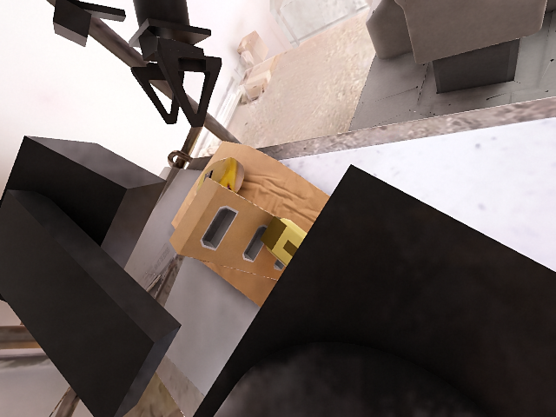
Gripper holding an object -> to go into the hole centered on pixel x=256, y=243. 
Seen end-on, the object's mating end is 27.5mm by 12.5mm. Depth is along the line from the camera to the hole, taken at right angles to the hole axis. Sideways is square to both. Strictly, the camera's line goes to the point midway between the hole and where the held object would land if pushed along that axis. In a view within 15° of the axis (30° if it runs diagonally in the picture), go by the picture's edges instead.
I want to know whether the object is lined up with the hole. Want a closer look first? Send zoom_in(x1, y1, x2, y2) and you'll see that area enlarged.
zoom_in(220, 180, 340, 300)
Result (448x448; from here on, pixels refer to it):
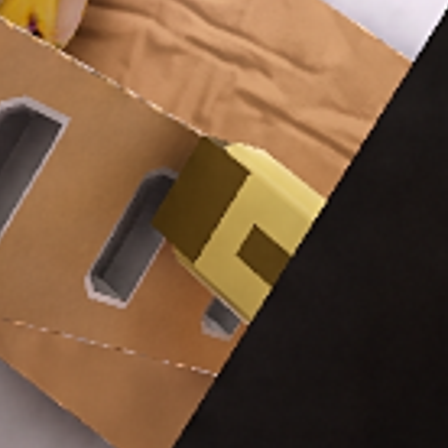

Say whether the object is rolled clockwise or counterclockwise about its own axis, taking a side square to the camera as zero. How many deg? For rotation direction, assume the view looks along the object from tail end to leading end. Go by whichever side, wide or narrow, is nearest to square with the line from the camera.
counterclockwise, 17°

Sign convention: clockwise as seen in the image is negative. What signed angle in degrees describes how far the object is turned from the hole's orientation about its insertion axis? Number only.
7

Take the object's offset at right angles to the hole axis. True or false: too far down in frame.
False

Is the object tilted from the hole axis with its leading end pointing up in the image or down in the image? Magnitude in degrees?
up, 5°

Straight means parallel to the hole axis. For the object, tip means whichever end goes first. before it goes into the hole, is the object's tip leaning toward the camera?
yes

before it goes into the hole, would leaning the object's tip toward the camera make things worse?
yes
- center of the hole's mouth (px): (138, 236)
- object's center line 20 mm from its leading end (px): (257, 237)
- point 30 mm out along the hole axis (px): (226, 307)
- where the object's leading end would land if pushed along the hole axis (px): (182, 175)
